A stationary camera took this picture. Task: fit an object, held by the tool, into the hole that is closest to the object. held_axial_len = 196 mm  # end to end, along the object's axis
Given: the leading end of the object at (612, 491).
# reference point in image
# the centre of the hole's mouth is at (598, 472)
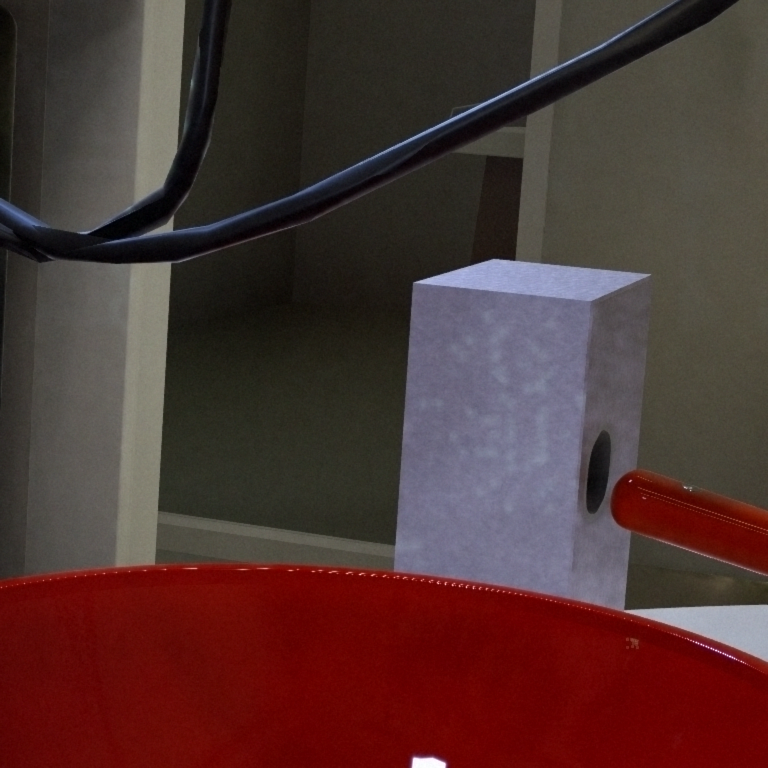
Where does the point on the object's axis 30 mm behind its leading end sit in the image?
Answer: (740, 535)

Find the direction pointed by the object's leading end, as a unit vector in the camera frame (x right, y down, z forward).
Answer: [-0.92, -0.31, 0.25]

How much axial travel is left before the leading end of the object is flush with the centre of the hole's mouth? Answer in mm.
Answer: 5 mm

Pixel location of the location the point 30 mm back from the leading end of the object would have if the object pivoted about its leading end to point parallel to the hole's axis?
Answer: (745, 509)

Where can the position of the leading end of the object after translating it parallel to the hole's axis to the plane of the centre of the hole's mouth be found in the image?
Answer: (589, 488)

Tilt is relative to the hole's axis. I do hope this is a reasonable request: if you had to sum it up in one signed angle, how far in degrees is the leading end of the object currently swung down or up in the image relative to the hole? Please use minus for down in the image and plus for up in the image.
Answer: +11°

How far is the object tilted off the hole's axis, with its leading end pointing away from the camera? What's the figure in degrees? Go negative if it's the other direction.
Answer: -4

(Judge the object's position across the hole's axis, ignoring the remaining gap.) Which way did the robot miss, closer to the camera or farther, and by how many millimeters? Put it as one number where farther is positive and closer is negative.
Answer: -8 mm

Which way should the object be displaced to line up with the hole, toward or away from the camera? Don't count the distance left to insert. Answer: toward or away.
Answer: away
